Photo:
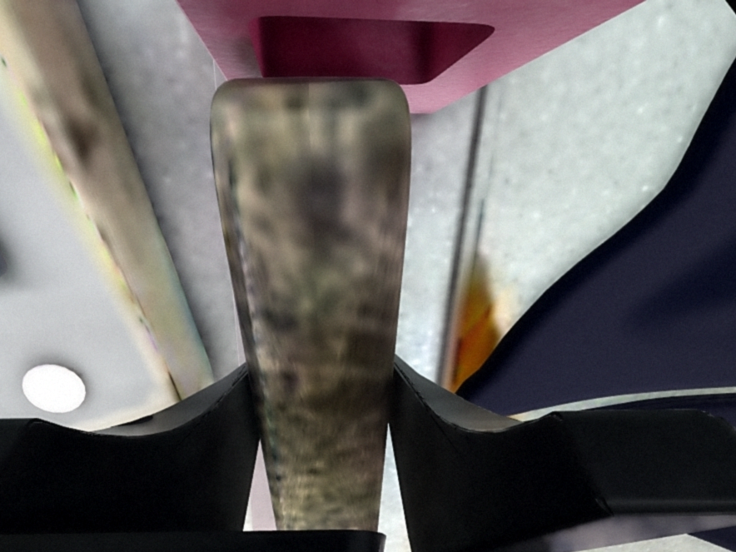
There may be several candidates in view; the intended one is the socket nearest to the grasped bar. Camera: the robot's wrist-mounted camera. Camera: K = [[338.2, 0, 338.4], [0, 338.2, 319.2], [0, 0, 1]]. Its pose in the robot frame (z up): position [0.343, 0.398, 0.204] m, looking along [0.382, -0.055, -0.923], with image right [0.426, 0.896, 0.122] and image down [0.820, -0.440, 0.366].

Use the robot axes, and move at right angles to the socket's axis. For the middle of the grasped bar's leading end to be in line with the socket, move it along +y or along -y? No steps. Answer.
+y
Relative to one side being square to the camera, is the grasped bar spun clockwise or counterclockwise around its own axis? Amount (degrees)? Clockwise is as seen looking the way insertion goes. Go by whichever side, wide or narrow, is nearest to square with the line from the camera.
counterclockwise, 3°
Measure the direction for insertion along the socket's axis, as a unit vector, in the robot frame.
[-0.91, 0.42, 0.00]
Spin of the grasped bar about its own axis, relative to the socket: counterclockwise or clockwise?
counterclockwise
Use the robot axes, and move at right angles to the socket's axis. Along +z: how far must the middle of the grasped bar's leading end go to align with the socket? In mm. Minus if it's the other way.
2.6
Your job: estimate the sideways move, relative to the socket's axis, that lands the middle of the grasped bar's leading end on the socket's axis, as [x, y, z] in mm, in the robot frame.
[5.1, 11.1, 2.6]
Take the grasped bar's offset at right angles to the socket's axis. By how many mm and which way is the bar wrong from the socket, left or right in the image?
12.4 mm left
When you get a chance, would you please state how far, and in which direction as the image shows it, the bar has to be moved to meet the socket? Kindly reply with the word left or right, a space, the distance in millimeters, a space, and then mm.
right 12.4 mm
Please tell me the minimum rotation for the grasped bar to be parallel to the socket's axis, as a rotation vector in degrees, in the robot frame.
[-4, -8, -1]
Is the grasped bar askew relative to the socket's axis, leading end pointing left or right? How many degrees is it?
0°
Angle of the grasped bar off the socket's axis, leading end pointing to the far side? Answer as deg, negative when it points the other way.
-9
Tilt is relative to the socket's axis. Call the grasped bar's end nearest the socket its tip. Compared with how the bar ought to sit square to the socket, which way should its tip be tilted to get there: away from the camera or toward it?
Away from the camera
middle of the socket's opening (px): x=359, y=59
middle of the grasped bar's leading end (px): x=312, y=81
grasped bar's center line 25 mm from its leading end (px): x=316, y=182
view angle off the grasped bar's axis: 85°
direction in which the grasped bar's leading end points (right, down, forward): [-0.01, -0.86, -0.51]
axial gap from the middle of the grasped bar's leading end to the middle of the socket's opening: 4.5 mm
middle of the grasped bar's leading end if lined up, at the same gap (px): x=359, y=80
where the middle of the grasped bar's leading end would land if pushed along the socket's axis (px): x=312, y=61
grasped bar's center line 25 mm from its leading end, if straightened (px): x=316, y=183
